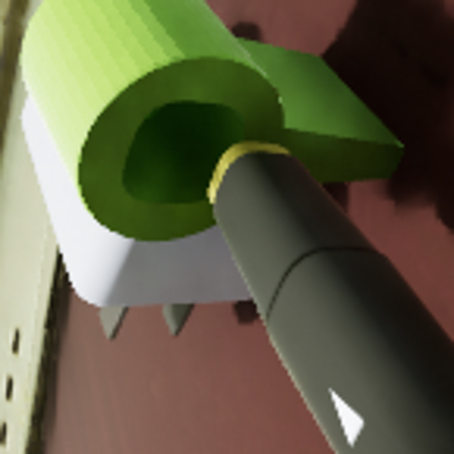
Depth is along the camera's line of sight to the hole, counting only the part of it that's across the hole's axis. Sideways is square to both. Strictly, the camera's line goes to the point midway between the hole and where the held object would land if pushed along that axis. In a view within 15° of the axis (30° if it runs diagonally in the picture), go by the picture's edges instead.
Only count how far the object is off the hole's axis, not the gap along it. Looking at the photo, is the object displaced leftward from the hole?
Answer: No
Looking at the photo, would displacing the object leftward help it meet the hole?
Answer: Yes
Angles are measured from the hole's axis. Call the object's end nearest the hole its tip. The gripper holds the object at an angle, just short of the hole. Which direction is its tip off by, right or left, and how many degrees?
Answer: Right, 2 degrees
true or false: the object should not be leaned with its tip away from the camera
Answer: true
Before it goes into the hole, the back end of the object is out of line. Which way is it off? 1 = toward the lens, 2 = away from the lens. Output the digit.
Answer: 1
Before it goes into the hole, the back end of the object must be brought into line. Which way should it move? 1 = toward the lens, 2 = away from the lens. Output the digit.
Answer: 2
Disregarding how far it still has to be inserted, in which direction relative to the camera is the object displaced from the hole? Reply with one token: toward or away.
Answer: away
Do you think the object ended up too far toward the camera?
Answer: No
